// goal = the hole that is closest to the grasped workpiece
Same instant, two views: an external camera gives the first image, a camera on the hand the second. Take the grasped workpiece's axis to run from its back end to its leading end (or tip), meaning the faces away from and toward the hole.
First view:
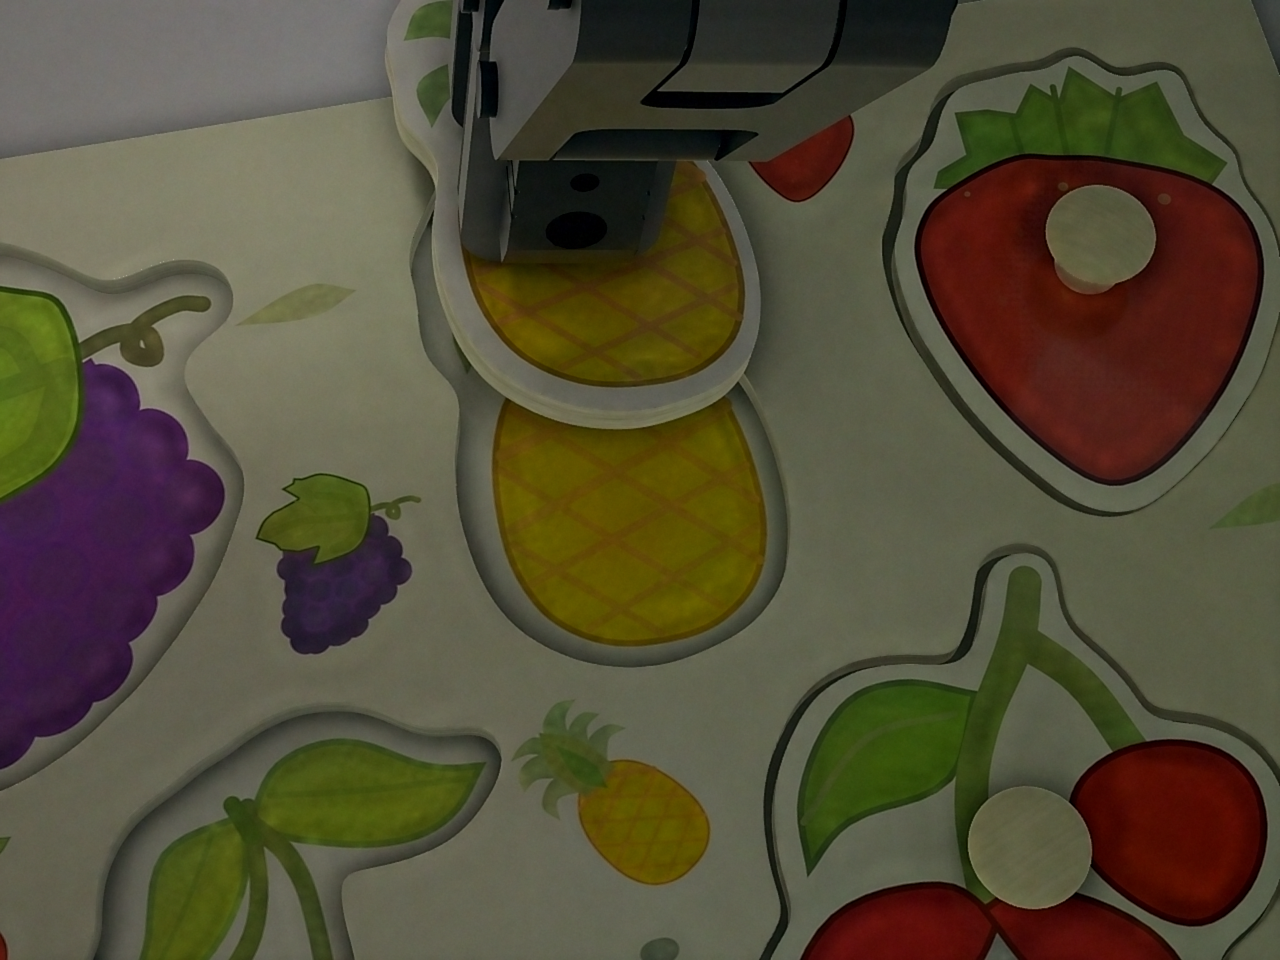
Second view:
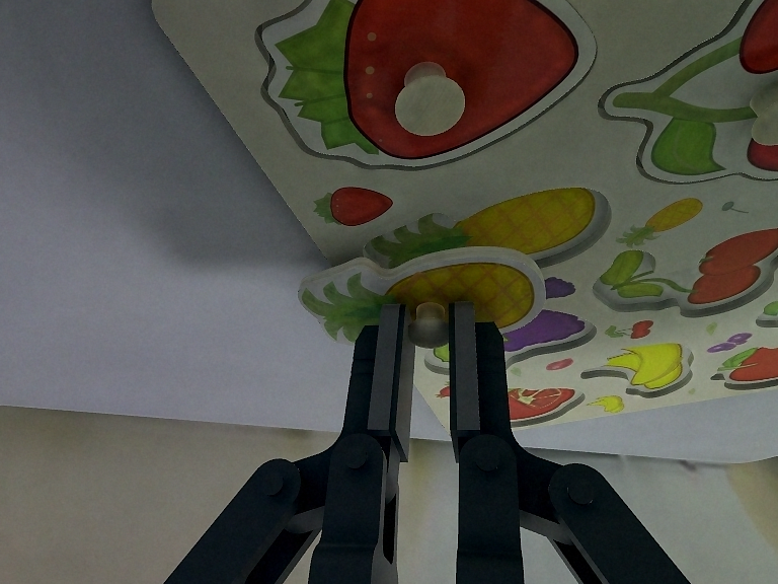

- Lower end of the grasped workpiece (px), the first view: [577, 187]
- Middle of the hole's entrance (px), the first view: [598, 391]
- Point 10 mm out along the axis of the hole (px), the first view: [599, 353]
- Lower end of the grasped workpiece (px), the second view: [421, 295]
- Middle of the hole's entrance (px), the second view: [486, 245]
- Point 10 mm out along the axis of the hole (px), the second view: [492, 274]
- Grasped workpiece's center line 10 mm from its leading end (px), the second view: [420, 324]
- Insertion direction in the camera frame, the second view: [-0.07, -0.85, 0.52]
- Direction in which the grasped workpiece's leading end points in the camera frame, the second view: [0.07, -0.79, 0.61]
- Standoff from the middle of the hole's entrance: 12.7 mm
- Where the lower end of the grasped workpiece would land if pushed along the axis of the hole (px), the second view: [417, 258]
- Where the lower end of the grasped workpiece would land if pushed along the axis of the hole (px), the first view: [576, 241]

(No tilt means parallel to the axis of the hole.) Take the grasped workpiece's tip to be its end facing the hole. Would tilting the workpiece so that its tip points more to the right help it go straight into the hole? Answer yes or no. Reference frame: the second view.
no

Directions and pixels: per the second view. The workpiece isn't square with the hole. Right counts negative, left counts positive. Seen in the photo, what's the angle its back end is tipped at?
7°

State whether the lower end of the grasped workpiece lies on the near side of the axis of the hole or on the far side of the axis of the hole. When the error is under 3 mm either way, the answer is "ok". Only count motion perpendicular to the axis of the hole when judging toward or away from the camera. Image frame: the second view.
ok

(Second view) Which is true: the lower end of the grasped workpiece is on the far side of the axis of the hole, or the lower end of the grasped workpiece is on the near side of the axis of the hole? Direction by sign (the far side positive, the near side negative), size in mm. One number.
0.2

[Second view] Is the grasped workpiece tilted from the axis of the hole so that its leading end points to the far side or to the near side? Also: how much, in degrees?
8° to the far side

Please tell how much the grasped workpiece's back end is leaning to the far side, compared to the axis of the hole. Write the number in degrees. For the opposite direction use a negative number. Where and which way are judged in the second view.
-8

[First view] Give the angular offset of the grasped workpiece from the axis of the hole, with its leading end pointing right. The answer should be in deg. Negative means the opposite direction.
-7

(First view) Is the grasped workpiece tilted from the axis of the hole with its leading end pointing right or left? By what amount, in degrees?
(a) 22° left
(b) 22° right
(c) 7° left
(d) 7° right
c

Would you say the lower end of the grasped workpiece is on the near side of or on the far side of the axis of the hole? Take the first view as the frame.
Far side

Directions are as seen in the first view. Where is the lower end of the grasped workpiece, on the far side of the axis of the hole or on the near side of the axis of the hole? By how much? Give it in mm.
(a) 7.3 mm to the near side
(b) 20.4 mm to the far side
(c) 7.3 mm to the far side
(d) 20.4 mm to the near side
b
